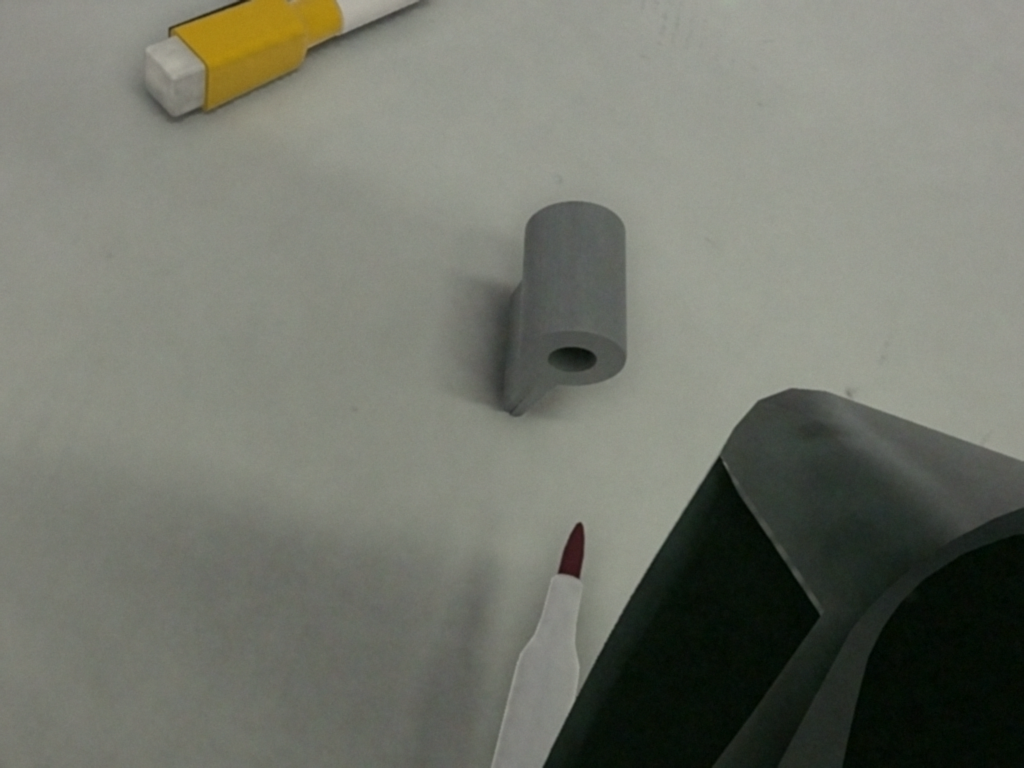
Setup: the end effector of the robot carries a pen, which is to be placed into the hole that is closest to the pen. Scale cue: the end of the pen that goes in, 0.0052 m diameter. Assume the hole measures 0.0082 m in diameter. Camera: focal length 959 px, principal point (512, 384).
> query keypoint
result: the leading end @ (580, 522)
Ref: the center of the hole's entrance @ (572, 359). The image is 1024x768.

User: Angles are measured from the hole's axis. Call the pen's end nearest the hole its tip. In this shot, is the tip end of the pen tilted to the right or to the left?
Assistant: It's tilted to the right.
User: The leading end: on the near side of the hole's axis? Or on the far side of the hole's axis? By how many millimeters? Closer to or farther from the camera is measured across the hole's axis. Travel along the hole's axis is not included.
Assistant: 0 mm
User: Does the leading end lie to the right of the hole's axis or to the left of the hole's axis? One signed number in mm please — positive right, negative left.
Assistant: +2
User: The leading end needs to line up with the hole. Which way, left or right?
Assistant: Left
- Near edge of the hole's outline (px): (572, 346)
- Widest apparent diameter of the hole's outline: 49 px
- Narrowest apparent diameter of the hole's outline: 25 px
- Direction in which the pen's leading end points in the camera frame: [0.24, -0.85, 0.46]
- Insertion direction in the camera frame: [0.05, -0.87, 0.49]
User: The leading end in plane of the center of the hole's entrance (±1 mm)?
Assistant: No
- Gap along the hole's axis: 29 mm
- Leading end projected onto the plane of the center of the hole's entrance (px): (582, 359)
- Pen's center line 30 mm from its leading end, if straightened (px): (577, 730)
